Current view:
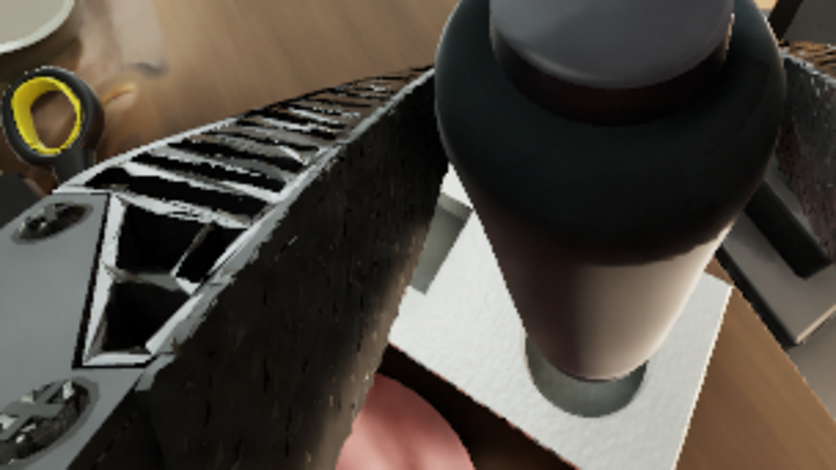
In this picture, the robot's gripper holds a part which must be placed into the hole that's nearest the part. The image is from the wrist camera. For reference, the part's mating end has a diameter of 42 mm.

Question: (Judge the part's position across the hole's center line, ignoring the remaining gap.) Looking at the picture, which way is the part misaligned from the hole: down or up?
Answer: Up
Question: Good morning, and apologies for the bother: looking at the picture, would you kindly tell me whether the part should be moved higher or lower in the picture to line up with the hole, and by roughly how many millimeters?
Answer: Lower, by 3.8 mm
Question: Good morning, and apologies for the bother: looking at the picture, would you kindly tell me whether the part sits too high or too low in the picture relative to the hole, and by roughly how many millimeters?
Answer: Too high, by 3.8 mm
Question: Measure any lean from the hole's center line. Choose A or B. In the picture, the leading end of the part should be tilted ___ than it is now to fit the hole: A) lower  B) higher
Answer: B
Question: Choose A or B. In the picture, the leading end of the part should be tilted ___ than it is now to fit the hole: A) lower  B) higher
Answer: B
